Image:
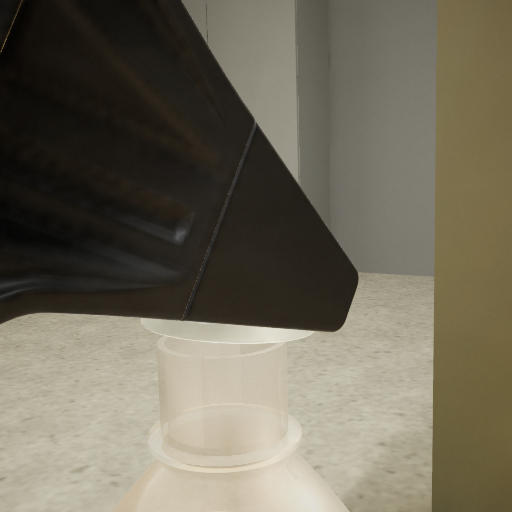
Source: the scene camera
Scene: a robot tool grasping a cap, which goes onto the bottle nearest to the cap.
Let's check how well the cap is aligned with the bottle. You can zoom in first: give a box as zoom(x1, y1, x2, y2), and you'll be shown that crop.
zoom(110, 180, 410, 480)
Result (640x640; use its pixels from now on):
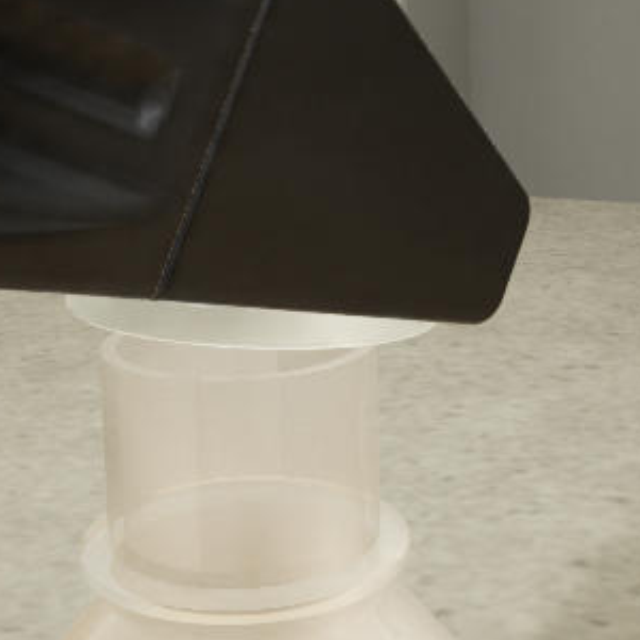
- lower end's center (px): (254, 310)
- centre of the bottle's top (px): (238, 340)
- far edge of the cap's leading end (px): (251, 279)
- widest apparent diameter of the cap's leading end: 374 px
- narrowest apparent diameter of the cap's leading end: 70 px
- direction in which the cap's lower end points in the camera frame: [-0.05, 1.00, 0.07]
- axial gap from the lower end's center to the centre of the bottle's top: 3.5 mm
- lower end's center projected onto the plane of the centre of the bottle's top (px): (255, 349)

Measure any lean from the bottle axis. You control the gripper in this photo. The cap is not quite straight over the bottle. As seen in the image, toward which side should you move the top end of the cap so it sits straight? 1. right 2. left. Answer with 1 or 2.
2

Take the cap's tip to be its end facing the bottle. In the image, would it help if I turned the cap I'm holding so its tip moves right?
Yes

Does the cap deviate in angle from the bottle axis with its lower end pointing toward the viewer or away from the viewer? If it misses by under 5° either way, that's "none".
none

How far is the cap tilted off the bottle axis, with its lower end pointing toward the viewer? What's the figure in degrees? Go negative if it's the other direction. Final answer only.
3

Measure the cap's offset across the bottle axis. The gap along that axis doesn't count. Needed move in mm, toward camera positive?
-3.4 mm
